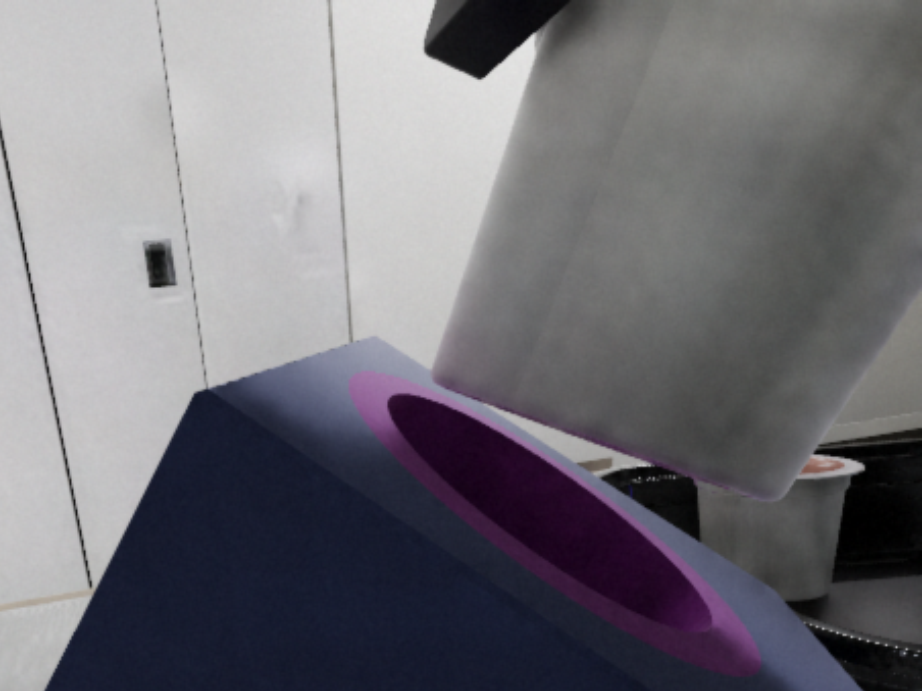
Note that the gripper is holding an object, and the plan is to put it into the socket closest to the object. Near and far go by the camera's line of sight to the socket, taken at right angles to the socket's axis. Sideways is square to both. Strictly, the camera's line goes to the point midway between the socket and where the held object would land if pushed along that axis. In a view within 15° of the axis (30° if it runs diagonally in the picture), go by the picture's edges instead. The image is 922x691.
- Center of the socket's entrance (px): (541, 495)
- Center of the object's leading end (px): (584, 438)
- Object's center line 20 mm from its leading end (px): (669, 260)
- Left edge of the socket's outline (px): (399, 393)
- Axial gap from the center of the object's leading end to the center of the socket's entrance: 0.8 cm
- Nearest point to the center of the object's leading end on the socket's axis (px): (588, 440)
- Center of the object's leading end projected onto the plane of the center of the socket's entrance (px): (538, 493)
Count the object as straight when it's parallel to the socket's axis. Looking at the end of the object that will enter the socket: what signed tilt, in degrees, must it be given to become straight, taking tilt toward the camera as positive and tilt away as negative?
-7°
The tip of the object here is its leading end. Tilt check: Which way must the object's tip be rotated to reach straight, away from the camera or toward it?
The tip must be rotated 7° away from the camera.
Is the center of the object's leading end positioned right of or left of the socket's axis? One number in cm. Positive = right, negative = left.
0.0
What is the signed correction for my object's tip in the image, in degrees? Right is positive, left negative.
-14°
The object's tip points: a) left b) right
b
